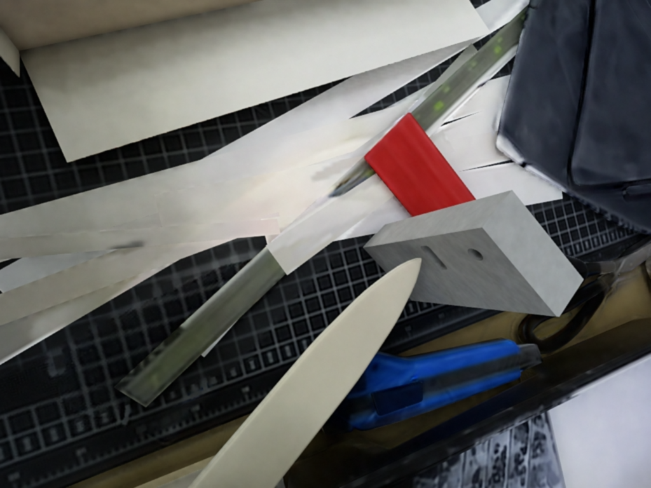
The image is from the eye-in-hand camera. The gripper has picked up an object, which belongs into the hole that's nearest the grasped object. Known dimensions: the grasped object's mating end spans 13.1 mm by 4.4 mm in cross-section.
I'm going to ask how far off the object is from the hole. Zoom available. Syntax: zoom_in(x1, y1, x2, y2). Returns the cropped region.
zoom_in(350, 200, 480, 330)
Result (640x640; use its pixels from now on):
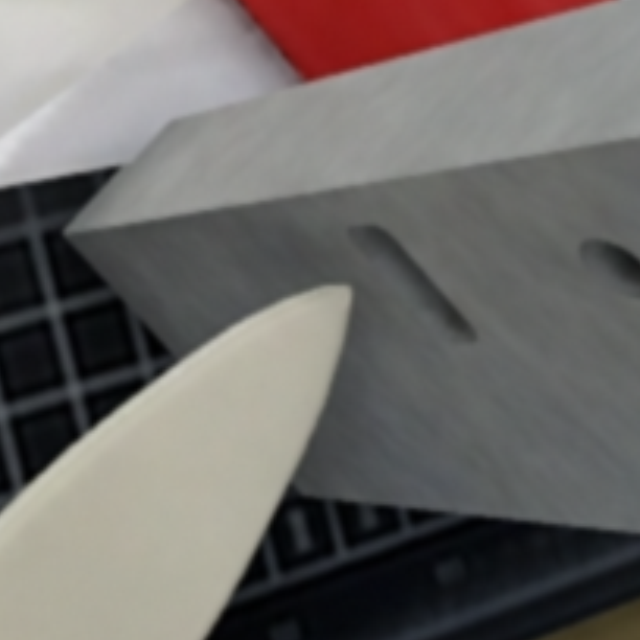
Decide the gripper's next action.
Move the object 5 mm right and 4 mm towards the camera. Then push it straight in.
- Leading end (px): (343, 286)
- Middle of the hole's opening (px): (412, 284)
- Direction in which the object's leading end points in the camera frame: [0.65, -0.69, 0.31]
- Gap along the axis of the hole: 3 mm
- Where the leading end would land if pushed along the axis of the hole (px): (361, 265)
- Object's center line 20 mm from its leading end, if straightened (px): (212, 441)
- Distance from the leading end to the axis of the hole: 6 mm
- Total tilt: 1°
